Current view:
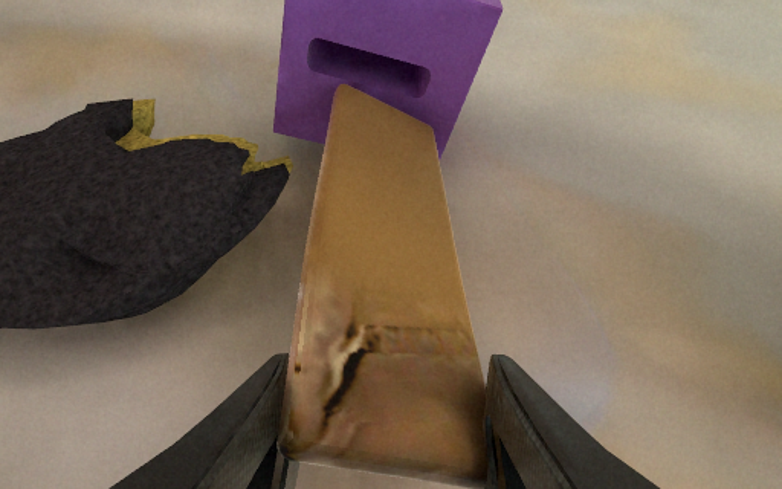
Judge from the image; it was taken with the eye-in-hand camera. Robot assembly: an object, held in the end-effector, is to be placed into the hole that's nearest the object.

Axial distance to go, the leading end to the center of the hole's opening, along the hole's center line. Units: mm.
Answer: 5.0 mm
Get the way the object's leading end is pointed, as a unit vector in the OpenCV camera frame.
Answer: [-0.03, -0.66, 0.75]
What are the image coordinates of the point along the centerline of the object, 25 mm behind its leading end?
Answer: [385, 141]
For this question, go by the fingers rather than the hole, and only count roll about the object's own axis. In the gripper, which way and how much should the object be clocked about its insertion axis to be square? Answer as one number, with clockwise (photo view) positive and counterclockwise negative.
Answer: -28°
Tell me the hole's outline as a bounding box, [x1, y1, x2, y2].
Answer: [305, 35, 433, 99]
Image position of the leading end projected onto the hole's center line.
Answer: [368, 75]
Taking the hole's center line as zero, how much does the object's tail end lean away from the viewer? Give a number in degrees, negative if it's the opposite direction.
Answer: -6
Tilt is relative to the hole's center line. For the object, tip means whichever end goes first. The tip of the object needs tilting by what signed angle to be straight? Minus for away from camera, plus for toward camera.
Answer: +6°
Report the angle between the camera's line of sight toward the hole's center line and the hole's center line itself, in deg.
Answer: 27
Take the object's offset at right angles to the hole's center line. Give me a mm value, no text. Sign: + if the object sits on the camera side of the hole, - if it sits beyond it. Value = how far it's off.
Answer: -15.5
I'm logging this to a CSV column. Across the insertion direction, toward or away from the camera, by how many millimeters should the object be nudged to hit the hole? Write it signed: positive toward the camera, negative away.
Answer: 15.5
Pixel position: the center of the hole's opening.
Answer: [369, 69]
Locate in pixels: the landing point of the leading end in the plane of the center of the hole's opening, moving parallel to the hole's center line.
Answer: [385, 106]
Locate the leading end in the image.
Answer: [384, 112]
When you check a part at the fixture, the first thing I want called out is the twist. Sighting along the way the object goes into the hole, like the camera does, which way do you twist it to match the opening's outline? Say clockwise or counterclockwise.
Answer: counterclockwise
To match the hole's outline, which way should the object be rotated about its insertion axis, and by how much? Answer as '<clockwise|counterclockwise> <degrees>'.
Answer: counterclockwise 13
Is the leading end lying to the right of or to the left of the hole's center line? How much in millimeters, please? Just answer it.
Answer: 8.0 mm right
